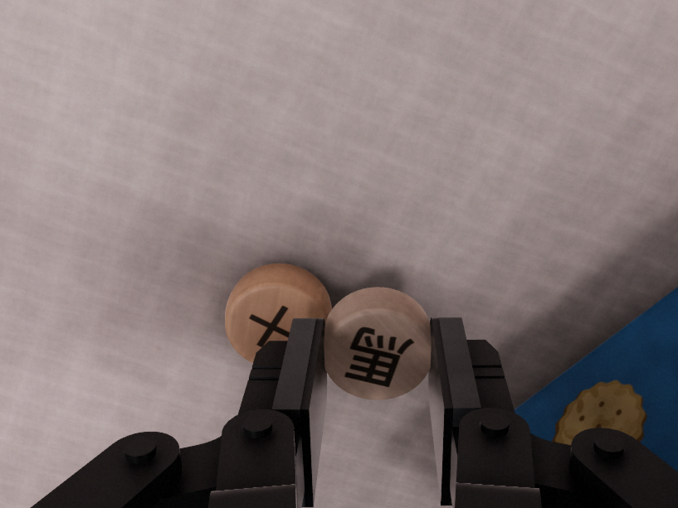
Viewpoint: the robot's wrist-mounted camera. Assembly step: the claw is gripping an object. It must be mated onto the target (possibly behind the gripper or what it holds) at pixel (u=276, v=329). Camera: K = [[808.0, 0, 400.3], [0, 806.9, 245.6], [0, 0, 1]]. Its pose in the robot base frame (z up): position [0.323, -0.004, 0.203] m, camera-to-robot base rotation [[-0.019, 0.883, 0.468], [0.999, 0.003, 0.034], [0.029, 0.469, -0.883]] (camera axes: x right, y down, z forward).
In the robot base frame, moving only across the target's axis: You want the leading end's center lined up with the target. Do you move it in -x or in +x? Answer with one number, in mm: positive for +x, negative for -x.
1.4

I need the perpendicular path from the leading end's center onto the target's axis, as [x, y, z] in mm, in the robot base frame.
[1.4, -23.5, 0.0]

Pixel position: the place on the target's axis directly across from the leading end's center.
(275, 336)

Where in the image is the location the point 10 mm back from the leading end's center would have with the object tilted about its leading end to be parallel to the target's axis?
(377, 356)

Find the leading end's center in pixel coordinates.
(377, 331)

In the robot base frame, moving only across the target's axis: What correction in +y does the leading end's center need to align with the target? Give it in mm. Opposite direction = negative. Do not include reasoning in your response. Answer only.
-23.5

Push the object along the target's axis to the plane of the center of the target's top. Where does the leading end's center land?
(377, 323)

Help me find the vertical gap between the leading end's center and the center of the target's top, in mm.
3.0 mm

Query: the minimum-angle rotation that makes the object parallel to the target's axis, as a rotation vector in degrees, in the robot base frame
[0, 1, 0]

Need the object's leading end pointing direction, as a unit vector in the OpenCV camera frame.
[-0.03, -0.46, 0.89]

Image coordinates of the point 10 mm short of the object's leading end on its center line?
(377, 356)

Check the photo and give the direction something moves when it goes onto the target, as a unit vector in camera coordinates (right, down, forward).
[-0.03, -0.47, 0.88]

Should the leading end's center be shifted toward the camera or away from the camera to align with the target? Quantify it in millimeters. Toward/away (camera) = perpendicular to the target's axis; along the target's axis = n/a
Away, 3.8 mm

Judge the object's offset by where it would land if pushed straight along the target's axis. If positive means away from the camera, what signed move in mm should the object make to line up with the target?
+3.8 mm

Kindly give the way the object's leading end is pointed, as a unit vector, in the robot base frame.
[0.02, 0.00, -1.00]

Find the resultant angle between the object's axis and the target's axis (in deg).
1°
